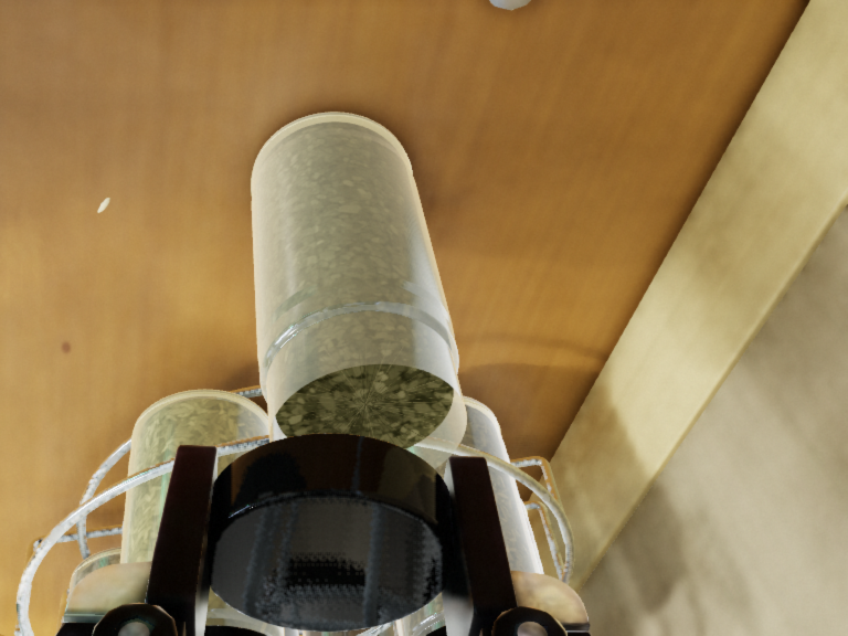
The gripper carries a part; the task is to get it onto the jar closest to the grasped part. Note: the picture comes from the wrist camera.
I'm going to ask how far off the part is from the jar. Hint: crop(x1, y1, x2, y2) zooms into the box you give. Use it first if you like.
crop(120, 236, 520, 636)
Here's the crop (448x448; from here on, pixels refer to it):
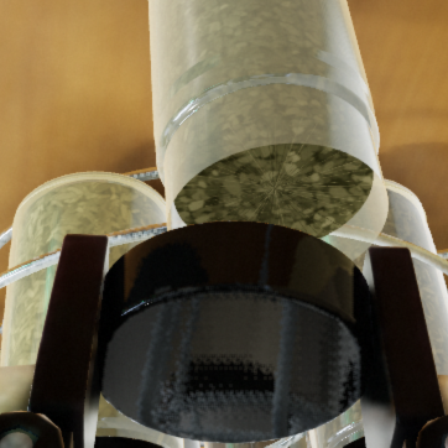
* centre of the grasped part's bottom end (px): (236, 307)
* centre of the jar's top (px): (274, 187)
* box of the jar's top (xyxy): [173, 117, 372, 250]
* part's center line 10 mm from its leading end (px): (234, 359)
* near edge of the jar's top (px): (267, 116)
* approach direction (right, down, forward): [-0.16, -0.68, 0.71]
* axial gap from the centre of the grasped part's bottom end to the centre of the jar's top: 23 mm
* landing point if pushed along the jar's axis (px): (225, 201)

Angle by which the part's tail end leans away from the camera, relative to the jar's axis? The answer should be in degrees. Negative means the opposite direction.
-1

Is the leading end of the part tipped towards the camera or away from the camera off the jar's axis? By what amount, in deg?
1° away

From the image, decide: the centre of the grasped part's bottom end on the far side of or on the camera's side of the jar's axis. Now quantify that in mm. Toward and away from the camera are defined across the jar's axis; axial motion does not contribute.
2 mm to the far side

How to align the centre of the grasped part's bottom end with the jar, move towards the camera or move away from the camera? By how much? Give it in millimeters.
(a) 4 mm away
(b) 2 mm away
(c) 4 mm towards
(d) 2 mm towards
d
